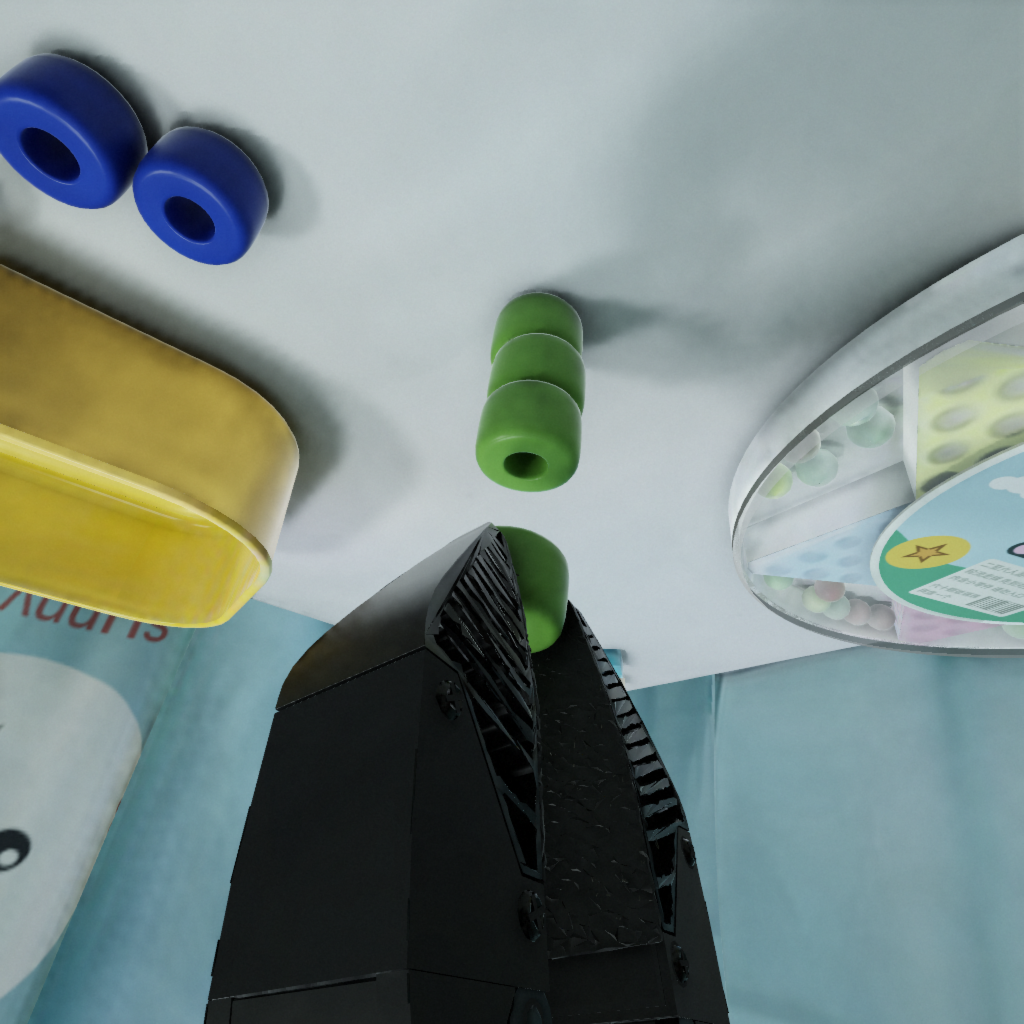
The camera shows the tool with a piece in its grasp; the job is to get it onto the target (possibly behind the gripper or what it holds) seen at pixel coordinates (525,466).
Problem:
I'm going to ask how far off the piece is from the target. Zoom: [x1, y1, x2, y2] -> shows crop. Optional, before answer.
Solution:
[440, 390, 690, 640]
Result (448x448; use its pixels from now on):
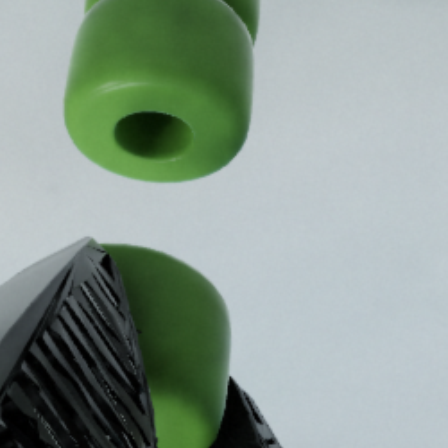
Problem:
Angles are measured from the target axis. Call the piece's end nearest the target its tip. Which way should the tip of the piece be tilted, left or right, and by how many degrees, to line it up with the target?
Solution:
Left, 3 degrees
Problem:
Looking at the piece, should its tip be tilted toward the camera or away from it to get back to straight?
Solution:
toward
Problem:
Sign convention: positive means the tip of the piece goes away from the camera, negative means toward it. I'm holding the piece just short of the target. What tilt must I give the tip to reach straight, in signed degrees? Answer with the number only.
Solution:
-8
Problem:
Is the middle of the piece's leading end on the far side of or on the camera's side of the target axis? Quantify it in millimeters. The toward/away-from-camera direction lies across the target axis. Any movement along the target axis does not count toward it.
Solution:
Far side, 0.4 mm
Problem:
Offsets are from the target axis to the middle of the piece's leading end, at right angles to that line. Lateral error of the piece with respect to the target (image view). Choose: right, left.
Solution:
Left
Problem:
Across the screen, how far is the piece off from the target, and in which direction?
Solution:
0.7 mm to the left
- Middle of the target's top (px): [153, 137]
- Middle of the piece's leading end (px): [129, 299]
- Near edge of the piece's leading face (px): [137, 238]
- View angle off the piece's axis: 56°
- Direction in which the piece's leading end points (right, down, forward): [0.15, -0.76, 0.63]
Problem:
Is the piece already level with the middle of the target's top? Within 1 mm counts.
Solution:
No
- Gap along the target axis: 26.5 mm
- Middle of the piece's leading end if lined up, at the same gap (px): [135, 299]
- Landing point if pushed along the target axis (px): [148, 138]
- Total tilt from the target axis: 8°
